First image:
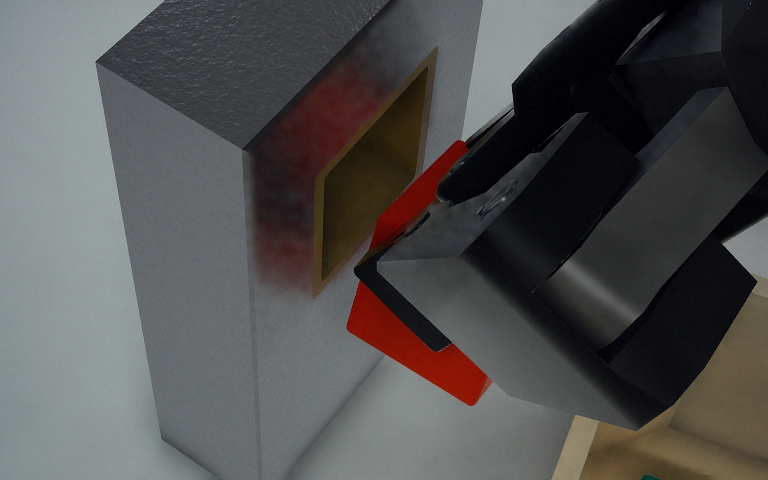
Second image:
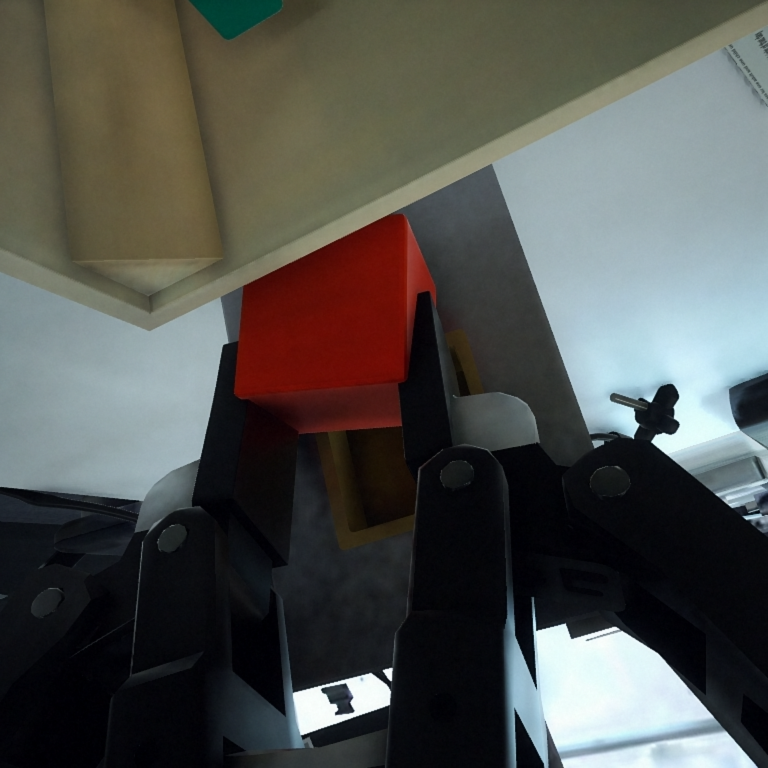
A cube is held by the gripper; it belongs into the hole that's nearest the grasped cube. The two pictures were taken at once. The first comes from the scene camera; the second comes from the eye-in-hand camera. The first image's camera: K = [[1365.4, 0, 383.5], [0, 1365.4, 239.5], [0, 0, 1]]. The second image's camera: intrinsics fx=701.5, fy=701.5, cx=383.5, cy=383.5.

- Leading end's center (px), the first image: (400, 233)
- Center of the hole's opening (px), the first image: (373, 176)
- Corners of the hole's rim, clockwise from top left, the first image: (428, 64), (415, 176), (321, 283), (324, 176)
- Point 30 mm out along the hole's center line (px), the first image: (517, 260)
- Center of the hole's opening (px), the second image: (403, 436)
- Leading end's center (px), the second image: (366, 359)
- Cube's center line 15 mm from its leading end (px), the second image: (344, 330)
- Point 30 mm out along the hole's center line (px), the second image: (367, 393)
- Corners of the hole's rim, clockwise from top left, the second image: (317, 386), (455, 343), (499, 490), (350, 533)
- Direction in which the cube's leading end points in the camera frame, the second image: [0.25, 0.32, 0.91]
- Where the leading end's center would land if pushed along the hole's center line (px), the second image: (372, 367)
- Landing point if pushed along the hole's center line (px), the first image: (377, 220)
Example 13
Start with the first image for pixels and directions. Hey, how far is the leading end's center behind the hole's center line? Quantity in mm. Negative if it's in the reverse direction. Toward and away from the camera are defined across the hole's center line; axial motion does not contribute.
15.3
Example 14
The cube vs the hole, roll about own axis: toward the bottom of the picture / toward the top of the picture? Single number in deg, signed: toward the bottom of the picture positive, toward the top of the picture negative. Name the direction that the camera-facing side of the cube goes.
-14
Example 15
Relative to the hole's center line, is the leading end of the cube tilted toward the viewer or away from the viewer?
Toward
